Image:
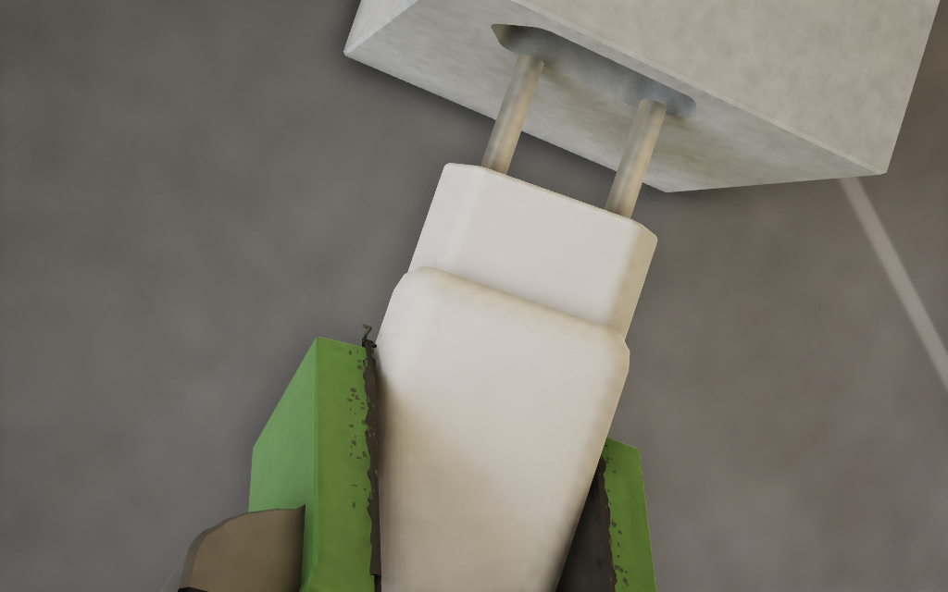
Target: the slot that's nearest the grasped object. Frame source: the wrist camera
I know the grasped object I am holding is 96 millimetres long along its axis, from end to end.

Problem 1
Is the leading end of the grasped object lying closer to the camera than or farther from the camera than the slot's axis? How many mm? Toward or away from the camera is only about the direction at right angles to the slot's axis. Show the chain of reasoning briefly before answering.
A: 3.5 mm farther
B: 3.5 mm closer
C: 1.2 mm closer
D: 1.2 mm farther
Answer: Leading end at (592, 82), slot at (596, 72)
Gap along the axis ≈ 0.4 mm
Pushed straight in, it lands at (593, 79)
Its miss has a component of 7.6 px farther from the camera
Scale that way ≈ 2.19 px/mm
Offset = 7.6 / 2.19 = 3.5 mm
Answer: A
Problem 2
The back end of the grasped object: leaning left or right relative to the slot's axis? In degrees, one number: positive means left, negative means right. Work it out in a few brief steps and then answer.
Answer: Leading end at (592, 82)
50 mm back along its center line: (477, 423)
If it were straight, that would be at (479, 424)
The difference has a component of 2.7 px left
At about 7.34 px/mm, that's 2.7 / 7.34 = 0.4 mm
Its back end leans asin(0.4 / 50) = 0° that way
Answer: 0
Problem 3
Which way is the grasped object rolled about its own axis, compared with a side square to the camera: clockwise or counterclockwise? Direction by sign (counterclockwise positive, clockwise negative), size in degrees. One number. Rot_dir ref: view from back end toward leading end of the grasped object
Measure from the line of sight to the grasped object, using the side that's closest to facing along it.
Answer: -6
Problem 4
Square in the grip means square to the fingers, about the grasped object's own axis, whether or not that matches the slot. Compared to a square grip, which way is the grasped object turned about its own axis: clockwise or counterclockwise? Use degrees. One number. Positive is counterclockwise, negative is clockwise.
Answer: 16
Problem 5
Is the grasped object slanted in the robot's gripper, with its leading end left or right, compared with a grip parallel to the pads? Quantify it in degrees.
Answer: left, 1 degree
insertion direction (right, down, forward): [0.32, -0.95, 0.06]
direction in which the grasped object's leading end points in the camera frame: [0.32, -0.94, 0.06]
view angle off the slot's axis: 73 degrees
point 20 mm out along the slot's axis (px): (551, 211)
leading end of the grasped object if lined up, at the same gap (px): (596, 75)
